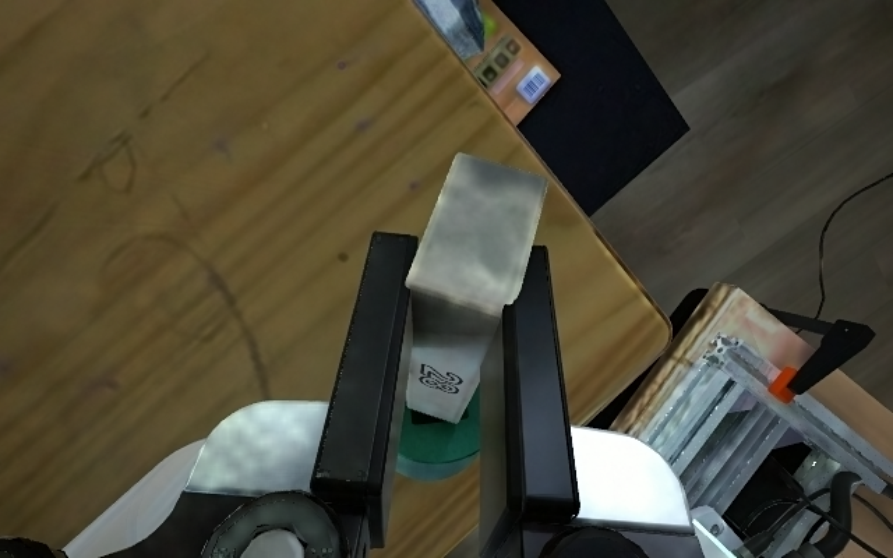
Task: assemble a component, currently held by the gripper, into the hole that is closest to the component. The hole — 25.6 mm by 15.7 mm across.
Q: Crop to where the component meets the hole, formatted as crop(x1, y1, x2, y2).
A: crop(360, 130, 650, 420)
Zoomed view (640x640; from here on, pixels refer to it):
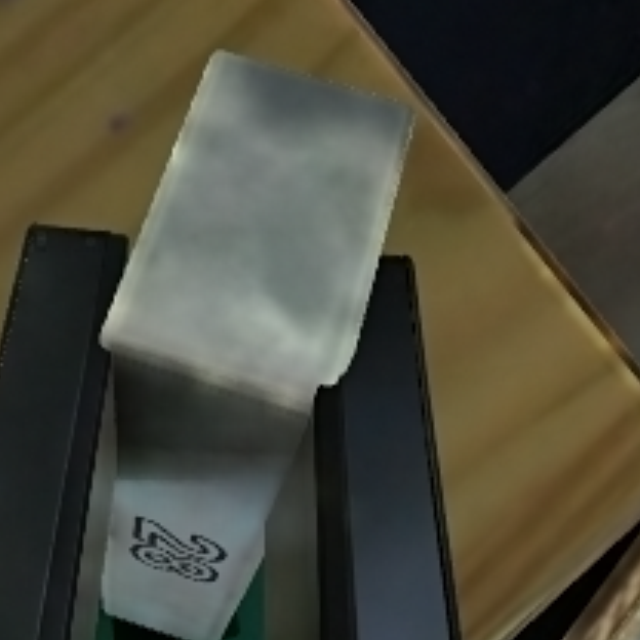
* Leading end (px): (187, 539)
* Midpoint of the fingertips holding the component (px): (208, 335)
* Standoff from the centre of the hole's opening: 1.4 mm
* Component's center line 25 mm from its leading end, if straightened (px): (202, 471)
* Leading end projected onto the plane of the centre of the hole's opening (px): (187, 542)
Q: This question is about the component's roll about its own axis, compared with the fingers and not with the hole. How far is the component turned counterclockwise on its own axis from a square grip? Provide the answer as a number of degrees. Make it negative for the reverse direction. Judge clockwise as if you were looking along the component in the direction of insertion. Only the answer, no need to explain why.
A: -12
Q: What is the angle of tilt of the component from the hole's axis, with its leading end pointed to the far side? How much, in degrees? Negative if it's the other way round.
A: 1
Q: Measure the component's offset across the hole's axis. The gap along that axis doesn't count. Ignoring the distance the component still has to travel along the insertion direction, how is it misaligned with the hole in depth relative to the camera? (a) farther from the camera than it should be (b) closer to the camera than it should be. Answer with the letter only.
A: a
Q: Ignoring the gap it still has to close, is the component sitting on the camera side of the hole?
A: No
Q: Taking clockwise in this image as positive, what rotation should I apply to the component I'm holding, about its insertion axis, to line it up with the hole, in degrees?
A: -24°
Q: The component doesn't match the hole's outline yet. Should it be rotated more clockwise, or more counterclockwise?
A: It should be rotated more counterclockwise.
